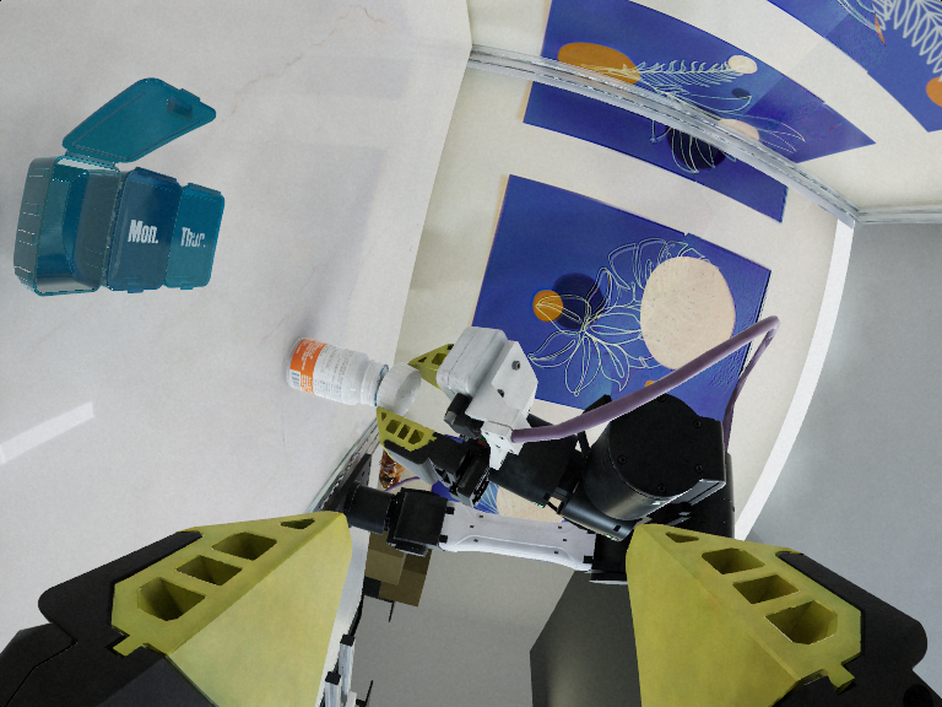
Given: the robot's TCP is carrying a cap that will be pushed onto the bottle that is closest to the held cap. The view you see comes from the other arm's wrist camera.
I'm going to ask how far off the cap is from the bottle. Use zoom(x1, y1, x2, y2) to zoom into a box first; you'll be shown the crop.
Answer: zoom(320, 300, 450, 430)
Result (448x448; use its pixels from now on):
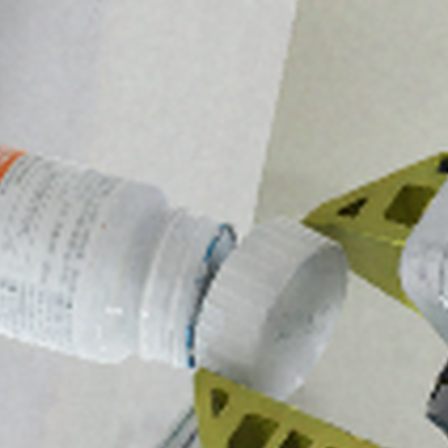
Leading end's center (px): (247, 299)
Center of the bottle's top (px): (213, 296)
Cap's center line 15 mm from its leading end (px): (301, 327)
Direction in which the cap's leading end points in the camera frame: [-0.88, -0.39, 0.28]
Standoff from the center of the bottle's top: 8 mm
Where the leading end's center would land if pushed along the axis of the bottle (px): (214, 290)
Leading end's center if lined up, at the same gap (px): (246, 305)

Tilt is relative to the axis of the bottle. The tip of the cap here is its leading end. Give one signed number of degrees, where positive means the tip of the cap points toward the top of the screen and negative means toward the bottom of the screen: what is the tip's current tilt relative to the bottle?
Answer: 11.4

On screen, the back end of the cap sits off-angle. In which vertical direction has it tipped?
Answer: Down

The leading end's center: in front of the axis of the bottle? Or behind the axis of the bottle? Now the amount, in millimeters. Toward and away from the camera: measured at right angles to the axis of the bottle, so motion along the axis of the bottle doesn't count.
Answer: Can't tell exactly from this view: somewhere between 9 mm in front and 12 mm behind. A closer look or another angle would help.

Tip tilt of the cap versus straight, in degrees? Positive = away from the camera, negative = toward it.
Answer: +14.8°

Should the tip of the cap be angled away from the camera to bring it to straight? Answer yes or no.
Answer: no
